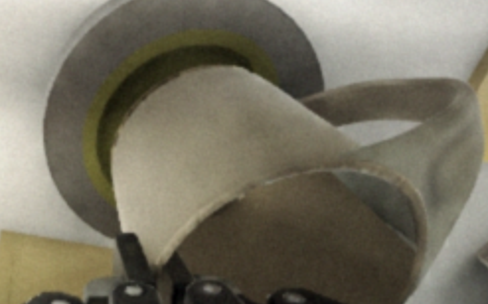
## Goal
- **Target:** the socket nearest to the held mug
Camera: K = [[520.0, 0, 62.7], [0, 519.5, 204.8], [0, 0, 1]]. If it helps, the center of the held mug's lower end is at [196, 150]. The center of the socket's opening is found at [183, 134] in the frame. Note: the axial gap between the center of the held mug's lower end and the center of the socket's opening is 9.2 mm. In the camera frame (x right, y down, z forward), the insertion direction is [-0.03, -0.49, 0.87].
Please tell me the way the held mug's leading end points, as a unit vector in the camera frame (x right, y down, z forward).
[-0.04, -0.51, 0.86]

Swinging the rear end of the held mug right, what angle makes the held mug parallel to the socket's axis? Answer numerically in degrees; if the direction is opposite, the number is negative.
-1

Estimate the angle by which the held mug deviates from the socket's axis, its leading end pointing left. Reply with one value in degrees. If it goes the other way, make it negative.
1

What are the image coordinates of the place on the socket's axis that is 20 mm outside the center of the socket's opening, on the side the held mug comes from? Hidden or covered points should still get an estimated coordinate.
[194, 151]

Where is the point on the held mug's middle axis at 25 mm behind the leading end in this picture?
[211, 175]

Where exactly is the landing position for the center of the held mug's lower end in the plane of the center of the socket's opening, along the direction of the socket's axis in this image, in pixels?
[191, 143]

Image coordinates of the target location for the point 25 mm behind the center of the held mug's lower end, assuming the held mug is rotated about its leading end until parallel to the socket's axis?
[211, 174]

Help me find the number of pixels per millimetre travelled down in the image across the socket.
2.0

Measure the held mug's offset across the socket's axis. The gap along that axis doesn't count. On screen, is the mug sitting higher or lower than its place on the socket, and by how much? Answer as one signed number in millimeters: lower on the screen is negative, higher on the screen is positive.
-4.6 mm

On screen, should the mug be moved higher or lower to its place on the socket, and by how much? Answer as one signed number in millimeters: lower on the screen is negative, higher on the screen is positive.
+4.6 mm
